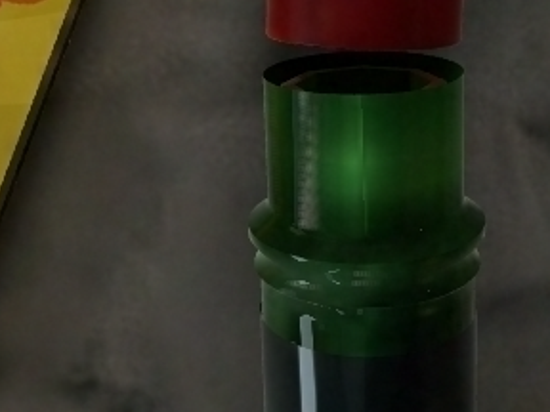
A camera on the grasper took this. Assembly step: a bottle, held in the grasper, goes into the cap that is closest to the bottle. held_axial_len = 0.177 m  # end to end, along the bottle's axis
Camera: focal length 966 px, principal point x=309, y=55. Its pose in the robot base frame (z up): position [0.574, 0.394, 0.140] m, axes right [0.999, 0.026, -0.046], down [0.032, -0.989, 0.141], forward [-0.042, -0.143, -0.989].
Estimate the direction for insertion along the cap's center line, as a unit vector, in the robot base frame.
[0.00, 1.00, 0.00]
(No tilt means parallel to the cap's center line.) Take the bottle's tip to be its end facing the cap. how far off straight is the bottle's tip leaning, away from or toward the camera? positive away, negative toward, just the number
-3.5°
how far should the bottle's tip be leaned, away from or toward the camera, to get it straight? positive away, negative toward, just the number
+3.5°
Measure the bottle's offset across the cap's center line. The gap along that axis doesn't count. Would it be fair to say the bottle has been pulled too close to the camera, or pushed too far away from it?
pulled
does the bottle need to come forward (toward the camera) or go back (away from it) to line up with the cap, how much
back, 9.0 mm
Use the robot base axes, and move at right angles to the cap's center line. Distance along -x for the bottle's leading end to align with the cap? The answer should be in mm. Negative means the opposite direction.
-0.1
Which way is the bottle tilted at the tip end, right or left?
Left
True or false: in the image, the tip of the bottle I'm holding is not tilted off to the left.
False
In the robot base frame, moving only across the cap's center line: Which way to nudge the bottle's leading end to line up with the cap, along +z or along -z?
-z
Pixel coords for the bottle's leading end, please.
x=362, y=70
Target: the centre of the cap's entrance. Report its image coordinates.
x=363, y=37
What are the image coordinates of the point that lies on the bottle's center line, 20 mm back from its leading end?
x=366, y=239
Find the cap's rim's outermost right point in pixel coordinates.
x=458, y=40
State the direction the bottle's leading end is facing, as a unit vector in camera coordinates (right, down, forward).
[-0.03, -0.98, -0.20]
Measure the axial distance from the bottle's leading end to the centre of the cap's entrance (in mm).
2.7
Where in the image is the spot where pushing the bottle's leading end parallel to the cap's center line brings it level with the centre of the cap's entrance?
x=363, y=46
